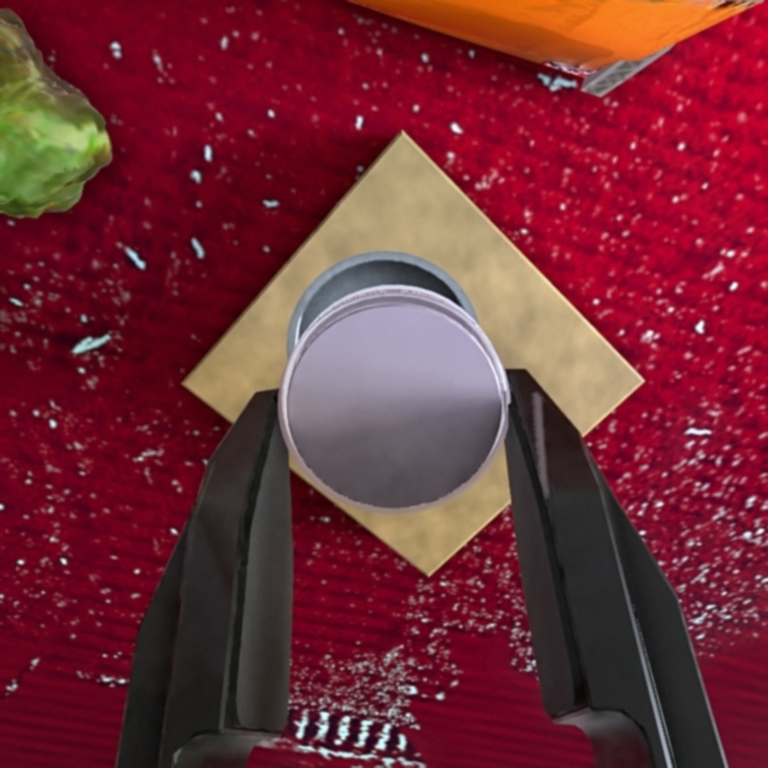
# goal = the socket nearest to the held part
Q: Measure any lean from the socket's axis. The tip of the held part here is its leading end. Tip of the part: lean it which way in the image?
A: Left

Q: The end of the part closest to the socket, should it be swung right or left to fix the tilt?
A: It should be swung left.

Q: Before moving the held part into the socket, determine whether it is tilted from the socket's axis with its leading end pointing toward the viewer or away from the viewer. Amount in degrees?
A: 3 deg away

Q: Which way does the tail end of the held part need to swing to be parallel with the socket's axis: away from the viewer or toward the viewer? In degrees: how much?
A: 3 deg away

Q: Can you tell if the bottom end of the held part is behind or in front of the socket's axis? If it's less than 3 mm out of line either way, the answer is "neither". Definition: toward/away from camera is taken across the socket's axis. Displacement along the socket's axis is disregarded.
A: neither
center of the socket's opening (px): (384, 350)
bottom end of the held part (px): (393, 388)
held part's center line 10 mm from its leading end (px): (393, 405)
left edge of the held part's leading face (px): (292, 403)
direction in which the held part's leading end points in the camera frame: [0.02, -0.28, 0.96]
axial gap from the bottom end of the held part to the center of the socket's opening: 2.84 cm
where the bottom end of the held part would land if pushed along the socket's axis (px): (386, 348)
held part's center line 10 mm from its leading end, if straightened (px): (397, 407)
